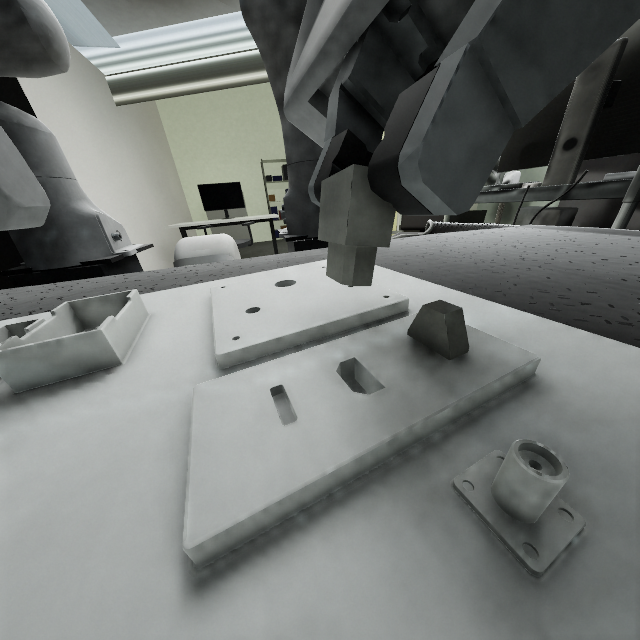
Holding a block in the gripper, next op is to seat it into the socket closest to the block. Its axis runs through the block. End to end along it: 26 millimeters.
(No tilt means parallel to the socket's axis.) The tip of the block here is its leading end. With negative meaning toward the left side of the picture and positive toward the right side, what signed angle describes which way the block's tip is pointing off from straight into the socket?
-8°
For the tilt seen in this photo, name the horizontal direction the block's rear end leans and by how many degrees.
Right, 8°
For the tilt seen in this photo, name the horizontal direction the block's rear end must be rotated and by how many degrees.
Left, 8°
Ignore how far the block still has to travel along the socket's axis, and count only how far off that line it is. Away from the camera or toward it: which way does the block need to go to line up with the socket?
toward
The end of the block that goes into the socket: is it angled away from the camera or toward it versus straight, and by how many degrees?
Toward the camera, 7°
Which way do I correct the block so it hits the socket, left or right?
right
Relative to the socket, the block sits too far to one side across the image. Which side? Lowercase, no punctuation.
left
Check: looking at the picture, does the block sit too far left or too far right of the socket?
Too far left
